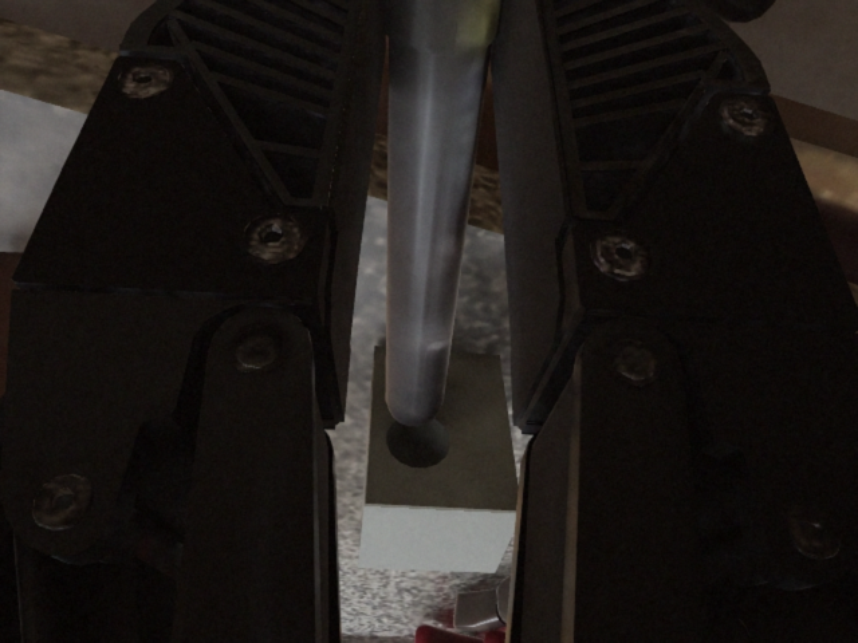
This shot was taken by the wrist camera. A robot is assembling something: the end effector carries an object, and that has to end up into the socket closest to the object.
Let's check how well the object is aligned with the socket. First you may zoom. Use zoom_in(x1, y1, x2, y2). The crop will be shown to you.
zoom_in(260, 160, 610, 510)
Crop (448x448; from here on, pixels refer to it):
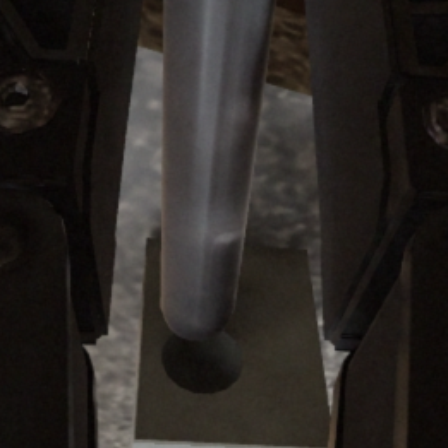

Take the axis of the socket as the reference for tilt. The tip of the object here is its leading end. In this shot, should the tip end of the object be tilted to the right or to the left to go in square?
It should be tilted to the left.

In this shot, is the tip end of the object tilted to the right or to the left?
It's tilted to the right.

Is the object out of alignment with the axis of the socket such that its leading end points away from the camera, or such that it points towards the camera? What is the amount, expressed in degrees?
Away, 1°

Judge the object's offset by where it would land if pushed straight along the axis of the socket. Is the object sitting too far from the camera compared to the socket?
Yes

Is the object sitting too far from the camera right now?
Yes
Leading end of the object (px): [197, 315]
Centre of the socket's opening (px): [202, 358]
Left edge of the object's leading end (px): [163, 310]
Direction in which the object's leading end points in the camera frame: [-0.06, 0.71, 0.70]
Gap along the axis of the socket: 7 mm
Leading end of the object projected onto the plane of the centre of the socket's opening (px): [193, 333]
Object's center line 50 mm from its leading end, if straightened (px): [228, 134]
